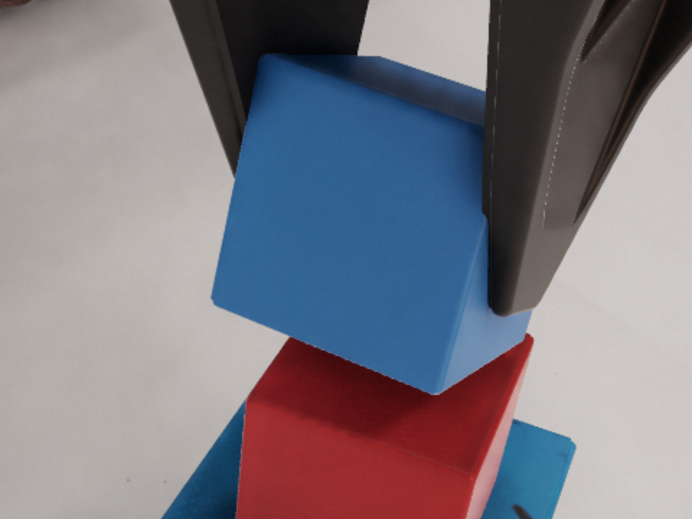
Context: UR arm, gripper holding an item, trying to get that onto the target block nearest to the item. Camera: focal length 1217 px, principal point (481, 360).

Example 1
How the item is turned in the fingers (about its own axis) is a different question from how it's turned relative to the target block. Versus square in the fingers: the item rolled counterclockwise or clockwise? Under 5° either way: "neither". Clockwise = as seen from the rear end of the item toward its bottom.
neither

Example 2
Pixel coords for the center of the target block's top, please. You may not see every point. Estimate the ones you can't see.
(400, 363)

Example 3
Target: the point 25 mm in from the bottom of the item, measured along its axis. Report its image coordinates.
(427, 123)

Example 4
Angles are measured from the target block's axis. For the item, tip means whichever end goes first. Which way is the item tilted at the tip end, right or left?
Left

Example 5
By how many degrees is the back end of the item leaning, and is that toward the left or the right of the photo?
4°, toward the right.

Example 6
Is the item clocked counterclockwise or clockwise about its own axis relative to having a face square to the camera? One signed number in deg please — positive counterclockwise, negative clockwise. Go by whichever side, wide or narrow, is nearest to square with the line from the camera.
-21

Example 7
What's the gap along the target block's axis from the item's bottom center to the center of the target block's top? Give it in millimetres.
6.0 mm

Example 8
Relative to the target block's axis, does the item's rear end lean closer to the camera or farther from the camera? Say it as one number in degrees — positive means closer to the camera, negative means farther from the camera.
-20

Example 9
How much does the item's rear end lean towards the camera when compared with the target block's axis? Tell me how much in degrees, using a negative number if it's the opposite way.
-20

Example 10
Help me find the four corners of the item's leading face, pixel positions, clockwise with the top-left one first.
(206, 305), (325, 266), (524, 343), (438, 399)

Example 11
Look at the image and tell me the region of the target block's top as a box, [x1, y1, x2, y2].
[241, 265, 538, 480]

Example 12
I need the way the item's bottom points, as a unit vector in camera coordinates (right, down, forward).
[-0.27, 0.91, 0.32]

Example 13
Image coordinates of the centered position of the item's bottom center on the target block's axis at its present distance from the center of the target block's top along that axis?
(407, 326)

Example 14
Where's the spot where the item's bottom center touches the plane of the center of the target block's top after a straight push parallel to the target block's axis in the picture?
(368, 362)

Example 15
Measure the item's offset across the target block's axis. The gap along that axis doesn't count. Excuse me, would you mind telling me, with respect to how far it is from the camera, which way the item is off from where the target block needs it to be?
Too near the camera

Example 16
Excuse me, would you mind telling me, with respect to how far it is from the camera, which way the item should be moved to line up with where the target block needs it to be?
Farther from the camera

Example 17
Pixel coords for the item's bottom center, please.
(375, 325)

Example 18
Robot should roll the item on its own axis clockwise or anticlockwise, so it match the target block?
anticlockwise

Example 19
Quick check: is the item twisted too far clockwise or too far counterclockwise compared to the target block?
clockwise

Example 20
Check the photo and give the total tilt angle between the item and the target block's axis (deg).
20°
